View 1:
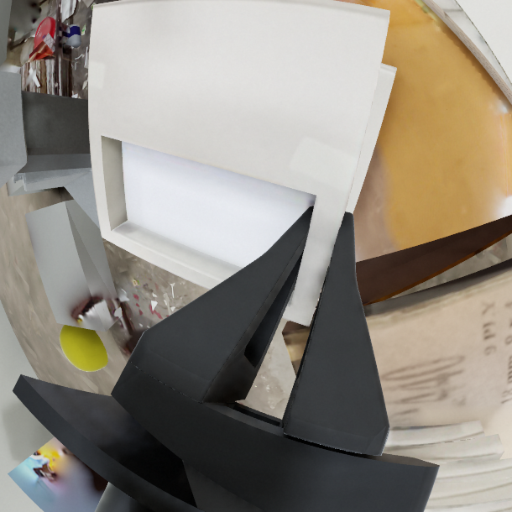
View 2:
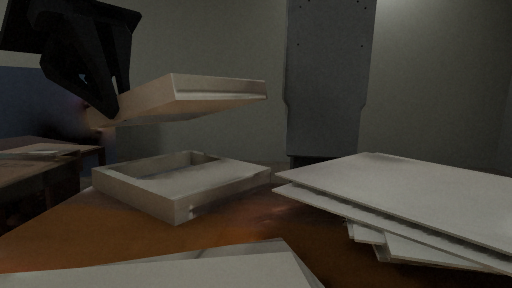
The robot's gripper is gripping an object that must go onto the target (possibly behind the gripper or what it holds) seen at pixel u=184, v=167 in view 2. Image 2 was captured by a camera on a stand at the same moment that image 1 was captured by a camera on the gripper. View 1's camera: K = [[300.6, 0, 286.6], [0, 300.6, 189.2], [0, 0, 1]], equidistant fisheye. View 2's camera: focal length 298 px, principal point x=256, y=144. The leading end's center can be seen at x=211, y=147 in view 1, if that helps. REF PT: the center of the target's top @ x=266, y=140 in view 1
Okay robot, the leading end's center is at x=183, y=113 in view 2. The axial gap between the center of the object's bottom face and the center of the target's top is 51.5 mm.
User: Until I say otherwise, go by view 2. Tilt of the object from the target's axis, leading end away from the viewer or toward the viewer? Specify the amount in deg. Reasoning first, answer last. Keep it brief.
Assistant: If it were straight, the object would be seen about 85° from end-on
It's seen about 97° from end-on
Its rear end leans 97 - 85 = 12° away from the viewer, so its leading end points toward the viewer
Answer: toward, 12°
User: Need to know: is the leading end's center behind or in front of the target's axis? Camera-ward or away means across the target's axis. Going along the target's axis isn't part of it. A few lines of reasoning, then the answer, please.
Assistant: View 2: leading end at x=183, y=113, target at x=184, y=167
View 1: leading end at x=211, y=147, target at x=266, y=140
Let g be the gap along the axis, d the offset away from view 2's camera, and s the offset to the right in view 2
s ≈ -0.3 mm
In view 2 it looks 52.1 mm out along the axis: 0.96 g + 0.27 d = 52.1
In view 1 it looks 6.6 mm across the axis (down is positive): 0.7 d - 0.72 s = 6.6
Solving: g = 51.7 mm, d = 9.1 mm
Answer: behind
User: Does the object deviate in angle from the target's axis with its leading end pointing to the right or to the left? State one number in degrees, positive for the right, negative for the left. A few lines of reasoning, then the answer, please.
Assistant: Leading end at x=183, y=113
10 mm back along its center line: x=181, y=102
If it were straight, that would be at x=183, y=102
The difference has a component of 1.9 px to the left
At about 1.08 px/mm, that's 1.9 / 1.08 = 1.8 mm
Its rear end leans asin(1.8 / 10) = 10° that way, so its leading end points to the right
Answer: 10
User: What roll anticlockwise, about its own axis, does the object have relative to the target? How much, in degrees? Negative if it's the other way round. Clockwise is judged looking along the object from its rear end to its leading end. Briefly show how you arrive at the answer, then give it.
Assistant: Across its leading end, its midline runs from x=126, y=116 to x=223, y=110
Matched to the target, that would run from x=124, y=117 to x=226, y=110
So it's rolled about 3° anticlockwise
Answer: 3
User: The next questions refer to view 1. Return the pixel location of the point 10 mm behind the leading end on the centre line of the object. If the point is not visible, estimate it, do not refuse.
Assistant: x=198, y=153
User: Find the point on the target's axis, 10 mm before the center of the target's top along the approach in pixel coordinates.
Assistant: x=260, y=139
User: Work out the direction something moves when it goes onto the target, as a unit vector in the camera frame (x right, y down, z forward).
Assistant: [0.24, -0.10, 0.96]
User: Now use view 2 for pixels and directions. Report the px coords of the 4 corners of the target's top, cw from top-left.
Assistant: x=90, y=168, x=190, y=149, x=271, y=167, x=174, y=201
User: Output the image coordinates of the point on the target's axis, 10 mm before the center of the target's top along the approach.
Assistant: x=184, y=157
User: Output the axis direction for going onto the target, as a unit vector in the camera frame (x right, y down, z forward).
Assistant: [-0.03, 0.98, 0.19]
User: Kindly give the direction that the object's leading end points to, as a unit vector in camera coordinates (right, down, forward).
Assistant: [0.19, 0.98, 0.03]
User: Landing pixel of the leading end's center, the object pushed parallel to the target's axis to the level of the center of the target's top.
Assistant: x=184, y=165
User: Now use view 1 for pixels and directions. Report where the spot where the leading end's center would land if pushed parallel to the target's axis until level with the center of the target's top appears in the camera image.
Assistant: x=254, y=149
